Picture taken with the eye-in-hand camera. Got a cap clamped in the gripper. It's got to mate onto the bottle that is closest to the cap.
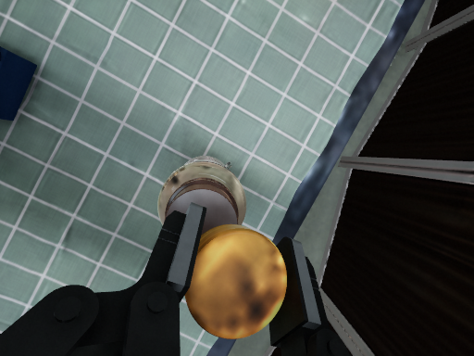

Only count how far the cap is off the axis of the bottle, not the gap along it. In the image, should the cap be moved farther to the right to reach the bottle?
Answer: No

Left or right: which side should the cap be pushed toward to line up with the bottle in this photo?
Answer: left

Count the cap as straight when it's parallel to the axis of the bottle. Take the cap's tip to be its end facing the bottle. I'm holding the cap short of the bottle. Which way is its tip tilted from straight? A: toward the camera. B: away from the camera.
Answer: B

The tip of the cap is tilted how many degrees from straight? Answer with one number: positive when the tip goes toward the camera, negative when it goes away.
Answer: -11°

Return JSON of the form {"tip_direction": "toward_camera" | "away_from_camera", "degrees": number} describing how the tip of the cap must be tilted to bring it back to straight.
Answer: {"tip_direction": "toward_camera", "degrees": 11}

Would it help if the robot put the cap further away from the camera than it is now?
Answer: No

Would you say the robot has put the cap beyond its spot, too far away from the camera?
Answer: Yes

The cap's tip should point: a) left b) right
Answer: b
